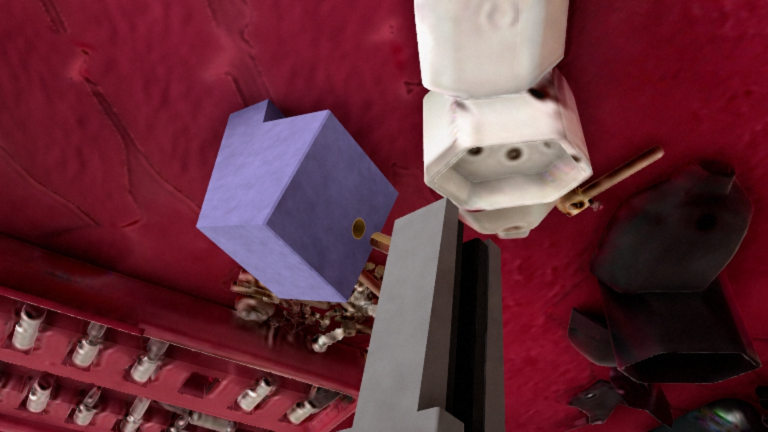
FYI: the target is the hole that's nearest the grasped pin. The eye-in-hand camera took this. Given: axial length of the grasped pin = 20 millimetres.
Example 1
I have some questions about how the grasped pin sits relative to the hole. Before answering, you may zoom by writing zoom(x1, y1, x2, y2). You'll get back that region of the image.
zoom(320, 180, 420, 280)
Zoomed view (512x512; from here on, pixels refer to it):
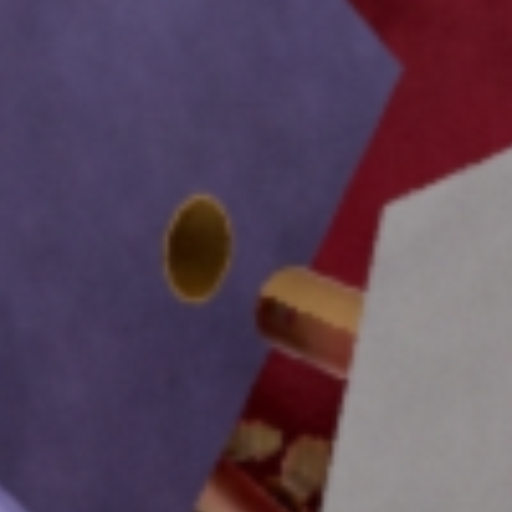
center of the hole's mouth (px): (198, 248)
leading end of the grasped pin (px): (276, 301)
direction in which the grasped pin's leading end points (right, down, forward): [-0.57, -0.24, 0.79]
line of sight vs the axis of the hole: 47°
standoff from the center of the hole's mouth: 7 mm
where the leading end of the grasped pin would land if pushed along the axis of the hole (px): (165, 303)
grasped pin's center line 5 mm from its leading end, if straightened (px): (360, 299)
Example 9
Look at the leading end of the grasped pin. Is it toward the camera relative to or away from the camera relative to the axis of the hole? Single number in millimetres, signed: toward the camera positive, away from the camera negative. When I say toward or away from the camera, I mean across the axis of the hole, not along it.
2
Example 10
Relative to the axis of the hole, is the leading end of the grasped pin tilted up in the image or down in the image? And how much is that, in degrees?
16° up
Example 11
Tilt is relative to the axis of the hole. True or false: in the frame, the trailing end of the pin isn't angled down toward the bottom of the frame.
False
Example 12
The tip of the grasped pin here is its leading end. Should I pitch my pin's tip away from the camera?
No.
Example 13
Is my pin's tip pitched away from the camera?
Yes.
